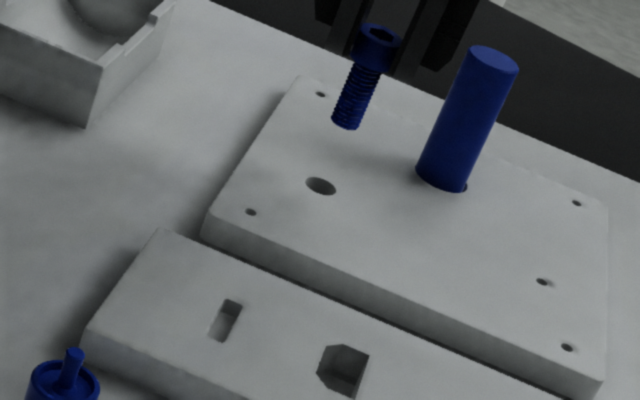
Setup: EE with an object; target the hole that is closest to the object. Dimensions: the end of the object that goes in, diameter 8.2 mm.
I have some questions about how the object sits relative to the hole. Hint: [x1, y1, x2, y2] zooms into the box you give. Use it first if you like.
[240, 0, 500, 260]
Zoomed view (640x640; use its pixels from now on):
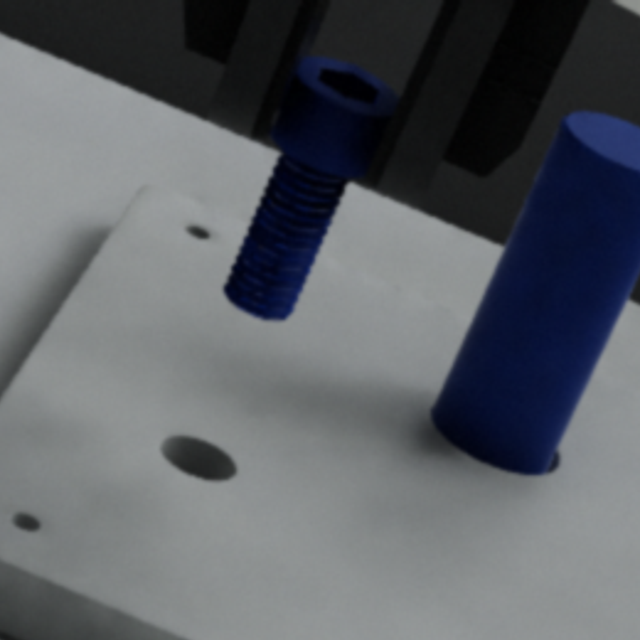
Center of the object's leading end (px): (256, 302)
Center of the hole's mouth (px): (198, 457)
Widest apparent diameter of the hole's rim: 79 px
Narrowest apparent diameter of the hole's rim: 36 px
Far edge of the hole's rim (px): (205, 440)
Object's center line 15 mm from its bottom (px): (304, 189)
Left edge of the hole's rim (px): (161, 442)
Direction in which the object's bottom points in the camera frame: [-0.34, 0.80, 0.49]
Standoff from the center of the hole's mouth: 20.1 mm
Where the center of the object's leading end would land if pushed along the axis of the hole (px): (196, 450)
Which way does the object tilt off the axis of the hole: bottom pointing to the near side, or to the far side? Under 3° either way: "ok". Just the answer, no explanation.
ok
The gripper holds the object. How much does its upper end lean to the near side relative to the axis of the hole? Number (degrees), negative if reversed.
2
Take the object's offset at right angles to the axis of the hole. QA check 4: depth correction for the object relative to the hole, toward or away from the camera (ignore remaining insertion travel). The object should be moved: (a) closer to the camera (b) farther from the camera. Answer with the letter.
a
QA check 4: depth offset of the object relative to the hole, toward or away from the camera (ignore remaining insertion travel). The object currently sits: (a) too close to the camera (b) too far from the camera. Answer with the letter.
b
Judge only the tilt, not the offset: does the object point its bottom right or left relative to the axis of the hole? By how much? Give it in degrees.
1° left
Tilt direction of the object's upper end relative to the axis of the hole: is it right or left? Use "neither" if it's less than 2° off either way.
neither
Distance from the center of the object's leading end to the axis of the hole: 1.6 mm
